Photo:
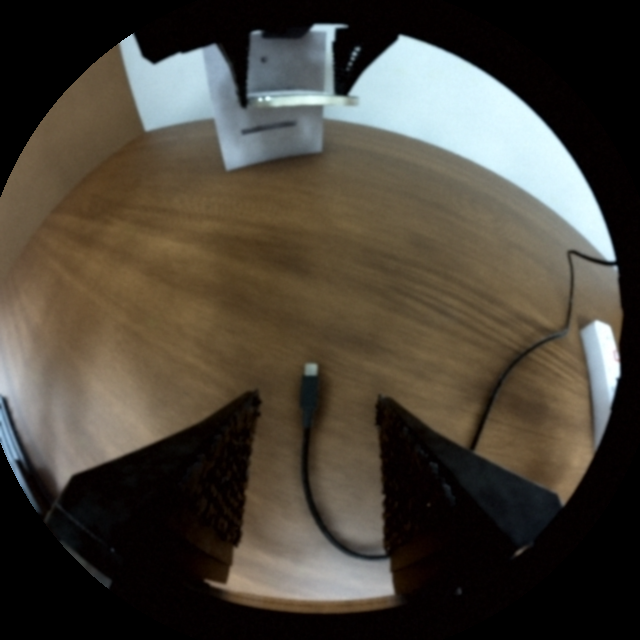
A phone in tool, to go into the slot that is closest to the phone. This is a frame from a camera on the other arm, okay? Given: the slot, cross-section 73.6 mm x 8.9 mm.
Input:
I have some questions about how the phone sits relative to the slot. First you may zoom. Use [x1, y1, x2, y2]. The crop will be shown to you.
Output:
[200, 20, 340, 160]
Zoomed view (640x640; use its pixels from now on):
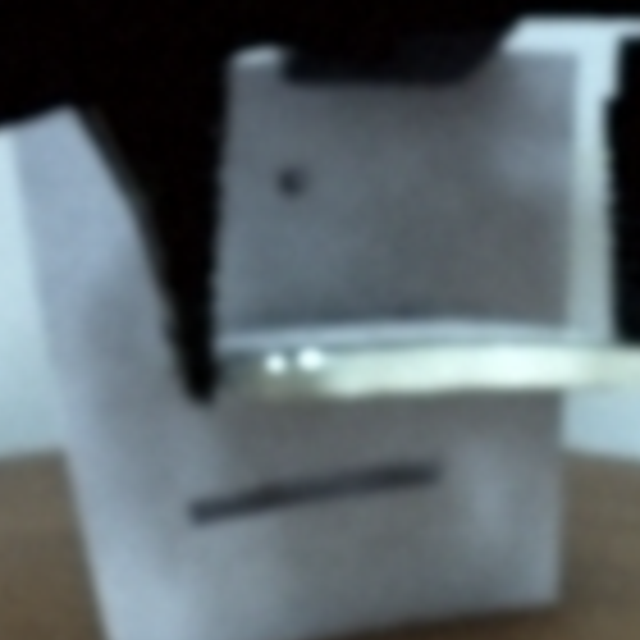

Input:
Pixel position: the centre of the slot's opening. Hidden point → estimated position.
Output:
(304, 338)

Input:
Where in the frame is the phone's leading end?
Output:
(299, 338)

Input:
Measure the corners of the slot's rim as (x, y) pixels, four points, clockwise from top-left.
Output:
(163, 349), (439, 309), (440, 337), (168, 378)

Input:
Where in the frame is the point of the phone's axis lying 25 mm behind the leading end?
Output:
(318, 340)

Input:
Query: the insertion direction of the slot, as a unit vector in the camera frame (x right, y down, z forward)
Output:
[-0.35, -0.85, 0.40]

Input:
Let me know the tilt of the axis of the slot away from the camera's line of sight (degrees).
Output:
13°

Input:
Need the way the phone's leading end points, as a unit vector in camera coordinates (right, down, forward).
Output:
[-0.37, -0.79, 0.49]

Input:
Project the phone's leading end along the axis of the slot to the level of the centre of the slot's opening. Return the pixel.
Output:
(299, 338)

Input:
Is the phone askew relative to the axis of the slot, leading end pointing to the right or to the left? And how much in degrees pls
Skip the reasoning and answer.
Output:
left, 1°

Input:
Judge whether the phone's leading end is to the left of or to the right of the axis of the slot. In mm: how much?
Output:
left, 2 mm

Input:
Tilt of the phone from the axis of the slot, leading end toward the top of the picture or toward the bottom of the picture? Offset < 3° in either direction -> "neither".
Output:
down

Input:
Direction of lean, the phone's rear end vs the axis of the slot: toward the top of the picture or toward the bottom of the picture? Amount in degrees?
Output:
up, 6°
